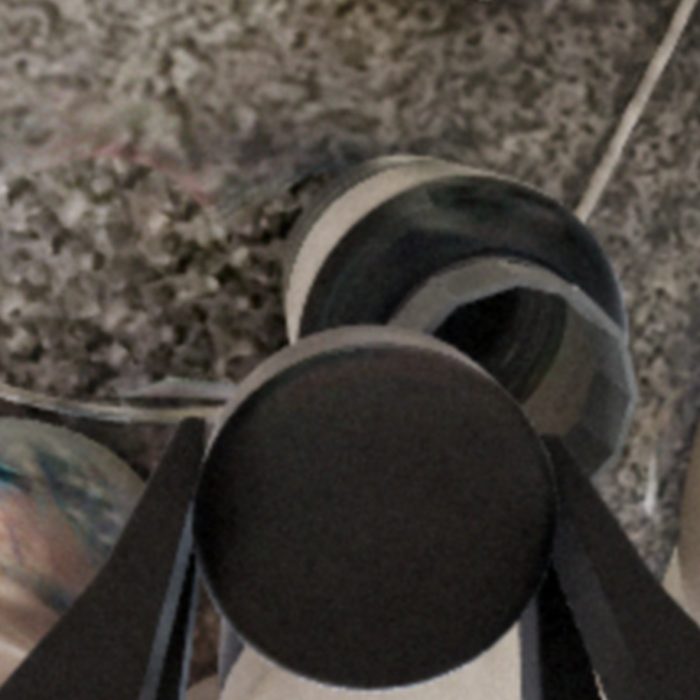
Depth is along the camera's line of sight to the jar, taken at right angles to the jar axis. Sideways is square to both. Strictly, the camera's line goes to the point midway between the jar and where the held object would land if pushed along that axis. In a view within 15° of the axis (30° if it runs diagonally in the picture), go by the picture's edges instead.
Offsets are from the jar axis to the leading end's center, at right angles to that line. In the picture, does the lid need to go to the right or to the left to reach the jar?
It needs to go to the right.
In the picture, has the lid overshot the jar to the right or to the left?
It has overshot to the left.
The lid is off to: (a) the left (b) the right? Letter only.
a
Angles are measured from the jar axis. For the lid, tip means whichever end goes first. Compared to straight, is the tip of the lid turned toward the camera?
No
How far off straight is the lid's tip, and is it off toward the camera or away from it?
6°, away from the camera
